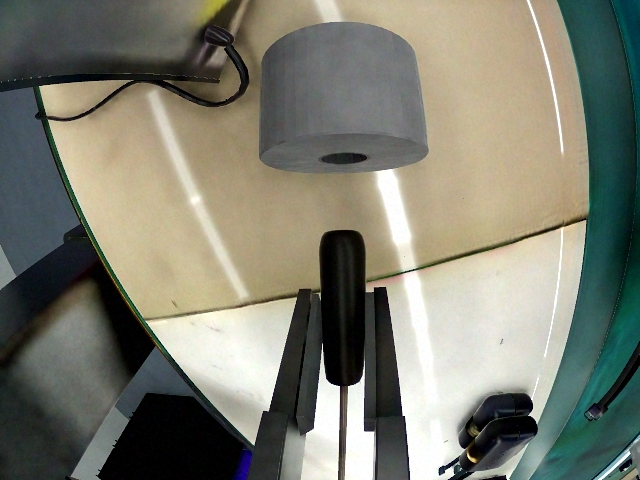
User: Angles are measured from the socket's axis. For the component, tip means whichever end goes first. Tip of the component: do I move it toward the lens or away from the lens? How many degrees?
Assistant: Toward the lens, 5°

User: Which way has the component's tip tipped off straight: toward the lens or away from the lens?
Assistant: Away from the lens, by 5°.

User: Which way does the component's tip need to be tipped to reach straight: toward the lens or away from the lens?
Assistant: Toward the lens, by 5°.

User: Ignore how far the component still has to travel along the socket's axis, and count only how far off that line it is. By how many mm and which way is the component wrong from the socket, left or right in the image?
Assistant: 1.8 mm left

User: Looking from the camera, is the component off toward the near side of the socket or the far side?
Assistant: Near side

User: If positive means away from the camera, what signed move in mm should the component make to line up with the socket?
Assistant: +5.2 mm
